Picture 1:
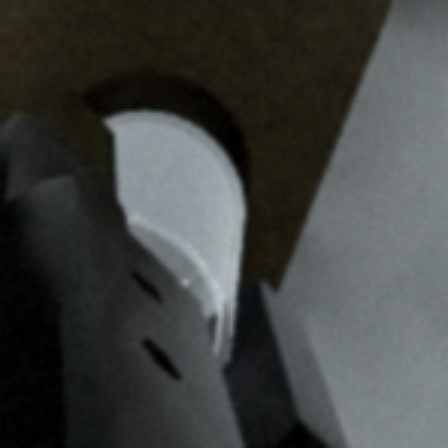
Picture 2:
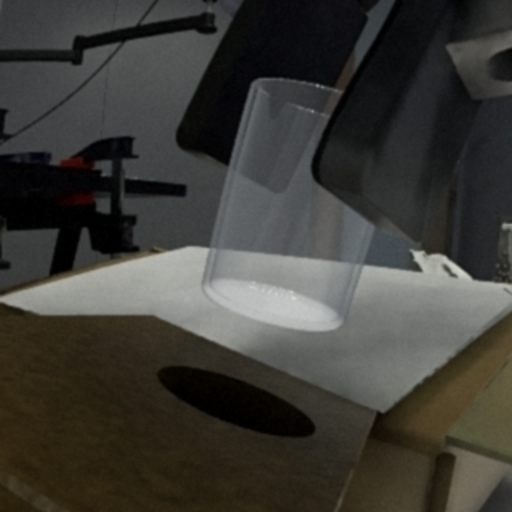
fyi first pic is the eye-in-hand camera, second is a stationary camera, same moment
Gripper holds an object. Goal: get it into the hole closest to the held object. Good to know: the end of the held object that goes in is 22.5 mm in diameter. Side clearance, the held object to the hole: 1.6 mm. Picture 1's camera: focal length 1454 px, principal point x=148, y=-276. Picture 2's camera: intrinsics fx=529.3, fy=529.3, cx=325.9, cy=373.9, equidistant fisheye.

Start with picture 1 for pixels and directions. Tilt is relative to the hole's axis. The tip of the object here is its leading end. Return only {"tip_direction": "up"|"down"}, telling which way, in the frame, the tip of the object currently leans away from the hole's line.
{"tip_direction": "up"}
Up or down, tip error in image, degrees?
Up 7°
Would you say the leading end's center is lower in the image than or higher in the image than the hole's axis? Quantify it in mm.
0 mm
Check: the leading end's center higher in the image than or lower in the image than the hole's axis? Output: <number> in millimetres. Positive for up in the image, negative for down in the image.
0
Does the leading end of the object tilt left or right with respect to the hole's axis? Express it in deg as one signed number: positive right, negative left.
+7
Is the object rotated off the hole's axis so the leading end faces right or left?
Right
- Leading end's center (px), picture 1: x=148, y=203
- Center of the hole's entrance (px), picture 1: x=147, y=175
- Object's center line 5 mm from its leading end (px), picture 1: x=142, y=220
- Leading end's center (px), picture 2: x=272, y=307
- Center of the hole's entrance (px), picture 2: x=237, y=398
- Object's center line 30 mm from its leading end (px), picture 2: x=328, y=111
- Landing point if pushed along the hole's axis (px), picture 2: x=237, y=398
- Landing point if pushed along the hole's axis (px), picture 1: x=147, y=173
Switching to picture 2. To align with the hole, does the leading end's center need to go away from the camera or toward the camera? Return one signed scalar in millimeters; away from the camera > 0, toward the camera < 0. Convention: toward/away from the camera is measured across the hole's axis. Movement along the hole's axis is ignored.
0
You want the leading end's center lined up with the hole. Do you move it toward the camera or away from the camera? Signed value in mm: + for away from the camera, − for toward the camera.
0
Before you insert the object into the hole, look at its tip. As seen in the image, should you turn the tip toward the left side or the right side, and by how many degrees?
The left side, 6 degrees
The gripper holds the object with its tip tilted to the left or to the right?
The tip is tilted to the right.
